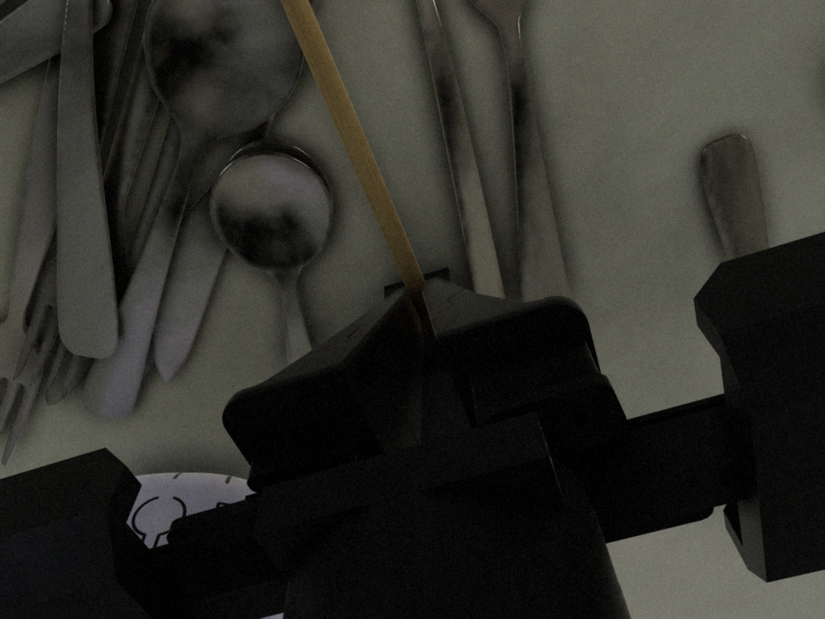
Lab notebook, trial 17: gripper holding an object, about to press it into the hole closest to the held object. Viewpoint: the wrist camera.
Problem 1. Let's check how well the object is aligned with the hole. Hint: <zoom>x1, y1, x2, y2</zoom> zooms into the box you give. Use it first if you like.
<zoom>380, 270, 480, 370</zoom>
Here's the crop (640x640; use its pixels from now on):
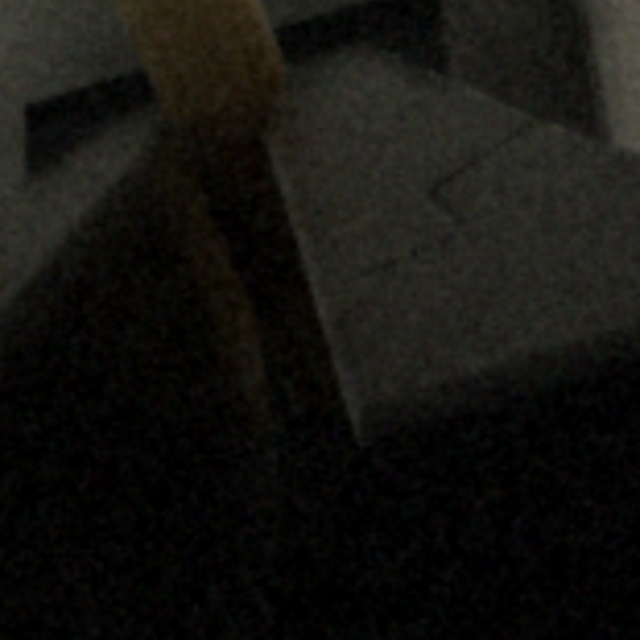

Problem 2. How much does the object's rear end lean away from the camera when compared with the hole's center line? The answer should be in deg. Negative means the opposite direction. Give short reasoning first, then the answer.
If it were straight, the object would be seen about 57° from end-on
It's seen about 51° from end-on
Its rear end leans 57 - 51 = 6° nearer to the camera, so its leading end points further from the camera
=> -6

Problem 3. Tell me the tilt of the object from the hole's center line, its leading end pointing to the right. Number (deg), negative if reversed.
+2

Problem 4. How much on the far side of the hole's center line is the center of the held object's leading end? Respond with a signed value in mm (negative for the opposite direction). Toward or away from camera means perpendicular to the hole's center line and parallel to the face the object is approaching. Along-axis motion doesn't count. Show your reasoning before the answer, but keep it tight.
Leading end at (348,376), hole at (344,367)
Gap along the axis ≈ 0.6 mm
Pushed straight in, it lands at (351,384)
Its miss has a component of 19.2 px nearer to the camera
Scale that way ≈ 11.02 px/mm
Offset = 19.2 / 11.02 = 1.7 mm
=> -1.7
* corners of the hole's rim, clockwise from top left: (265,345), (415,301), (426,389), (272,434)
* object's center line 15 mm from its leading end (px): (251,149)
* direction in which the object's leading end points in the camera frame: [0.32, 0.73, 0.60]
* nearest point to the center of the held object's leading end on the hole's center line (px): (341,358)
